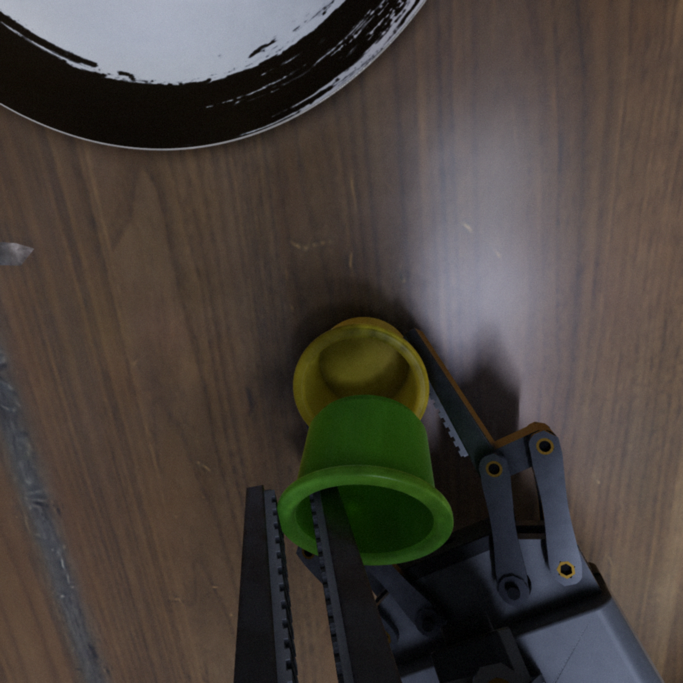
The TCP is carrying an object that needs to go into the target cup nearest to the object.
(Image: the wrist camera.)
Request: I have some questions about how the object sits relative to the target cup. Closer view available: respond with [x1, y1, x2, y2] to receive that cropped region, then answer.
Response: [160, 220, 490, 550]
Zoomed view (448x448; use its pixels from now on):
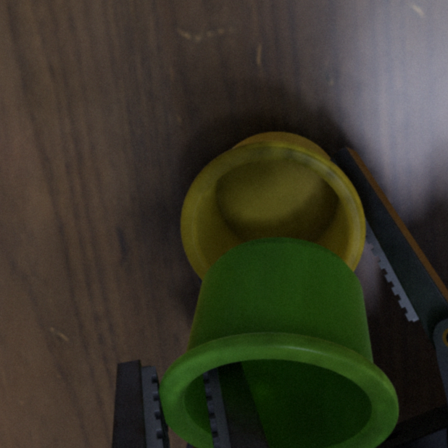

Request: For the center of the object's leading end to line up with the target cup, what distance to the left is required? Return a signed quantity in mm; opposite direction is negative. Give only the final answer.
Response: +3.9

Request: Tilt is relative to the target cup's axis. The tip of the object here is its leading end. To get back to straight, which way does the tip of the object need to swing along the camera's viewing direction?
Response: Away from the camera

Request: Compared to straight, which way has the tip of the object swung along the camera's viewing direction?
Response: Toward the camera
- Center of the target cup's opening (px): [271, 232]
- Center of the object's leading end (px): [281, 286]
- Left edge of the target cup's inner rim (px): [194, 226]
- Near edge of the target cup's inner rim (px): [276, 159]
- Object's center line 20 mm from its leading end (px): [278, 356]
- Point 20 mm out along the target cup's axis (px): [268, 264]
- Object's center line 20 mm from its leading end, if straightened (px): [279, 330]
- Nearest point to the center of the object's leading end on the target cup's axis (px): [265, 285]
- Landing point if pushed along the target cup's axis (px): [284, 233]
